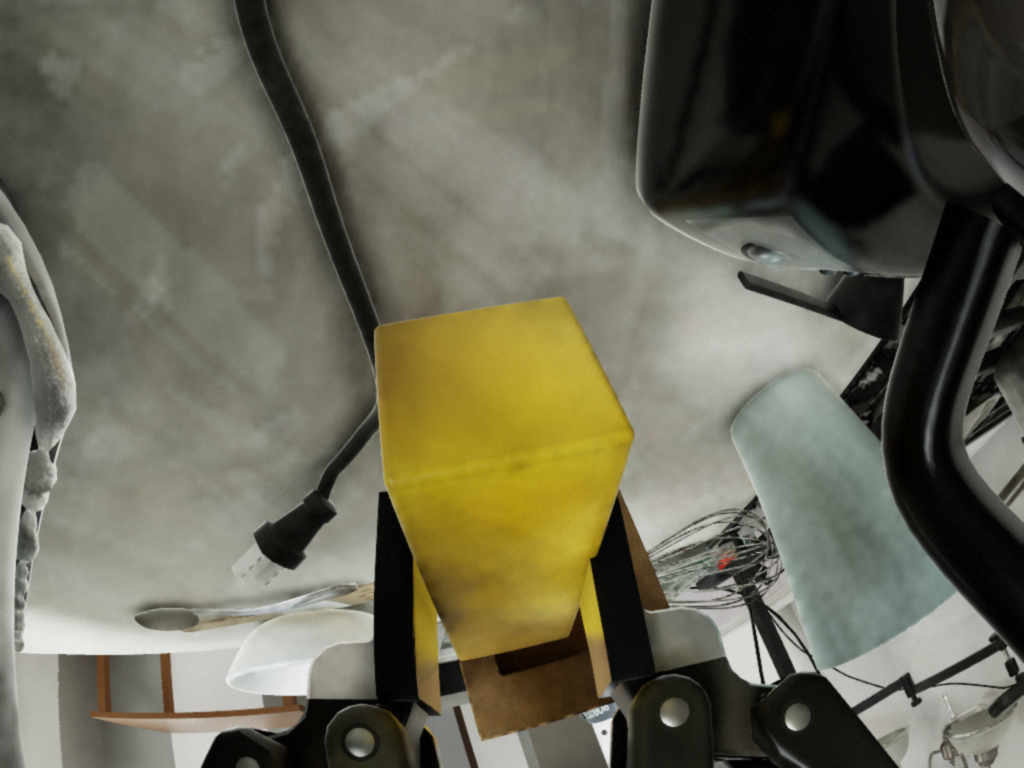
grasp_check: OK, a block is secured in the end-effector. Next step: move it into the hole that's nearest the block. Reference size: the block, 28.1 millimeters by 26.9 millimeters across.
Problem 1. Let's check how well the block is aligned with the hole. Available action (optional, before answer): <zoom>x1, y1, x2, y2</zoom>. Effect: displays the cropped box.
<zoom>180, 258, 690, 768</zoom>
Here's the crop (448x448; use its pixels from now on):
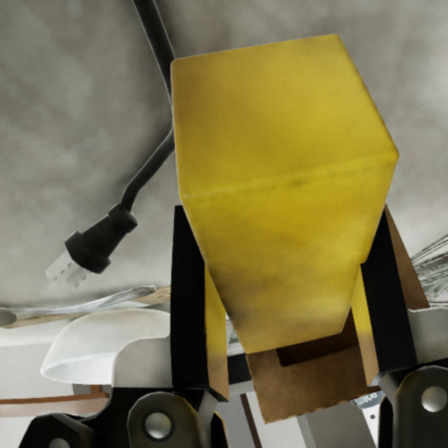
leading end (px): (283, 302)
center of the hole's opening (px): (317, 308)
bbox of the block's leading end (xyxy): [228, 252, 343, 355]
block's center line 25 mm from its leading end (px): (281, 269)
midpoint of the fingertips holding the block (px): (280, 218)
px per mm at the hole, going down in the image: 3.1
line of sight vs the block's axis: 19.1°

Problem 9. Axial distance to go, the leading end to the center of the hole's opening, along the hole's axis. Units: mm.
Unclear when looking along the axis: about 1 to 16 mm. A side view would settle it.
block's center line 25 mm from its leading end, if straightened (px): (280, 276)
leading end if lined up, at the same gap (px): (318, 302)
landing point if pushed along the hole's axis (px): (284, 308)

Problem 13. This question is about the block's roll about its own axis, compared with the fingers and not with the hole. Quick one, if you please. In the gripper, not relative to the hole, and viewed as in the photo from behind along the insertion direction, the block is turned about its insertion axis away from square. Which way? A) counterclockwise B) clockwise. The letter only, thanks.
A

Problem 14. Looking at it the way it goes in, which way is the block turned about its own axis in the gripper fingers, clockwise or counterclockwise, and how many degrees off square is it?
8.2° counterclockwise

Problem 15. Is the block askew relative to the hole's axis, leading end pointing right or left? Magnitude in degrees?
0.6° left

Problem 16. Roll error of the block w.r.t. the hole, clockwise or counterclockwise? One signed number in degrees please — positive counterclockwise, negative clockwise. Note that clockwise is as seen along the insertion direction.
-2.3

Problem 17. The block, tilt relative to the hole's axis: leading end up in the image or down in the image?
down
